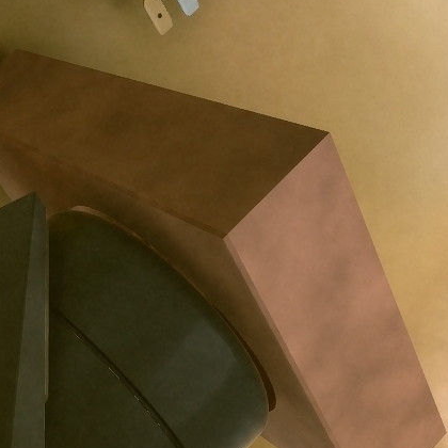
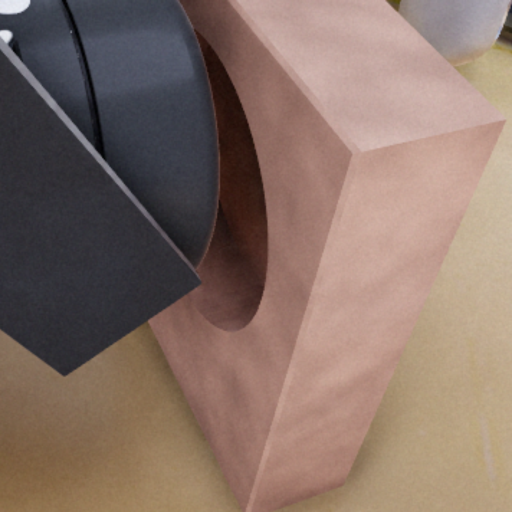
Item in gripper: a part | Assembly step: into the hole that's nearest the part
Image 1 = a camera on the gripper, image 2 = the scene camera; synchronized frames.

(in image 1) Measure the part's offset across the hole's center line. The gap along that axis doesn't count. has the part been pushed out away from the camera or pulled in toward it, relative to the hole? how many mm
pulled in toward the camera, 10.2 mm
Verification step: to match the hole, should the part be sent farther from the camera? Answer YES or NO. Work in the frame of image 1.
YES
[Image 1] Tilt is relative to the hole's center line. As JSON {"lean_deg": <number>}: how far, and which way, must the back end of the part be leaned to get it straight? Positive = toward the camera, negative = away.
{"lean_deg": -3}
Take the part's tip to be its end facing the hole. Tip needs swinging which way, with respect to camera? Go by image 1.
Toward the camera.
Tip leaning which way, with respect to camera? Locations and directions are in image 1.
Away from the camera.
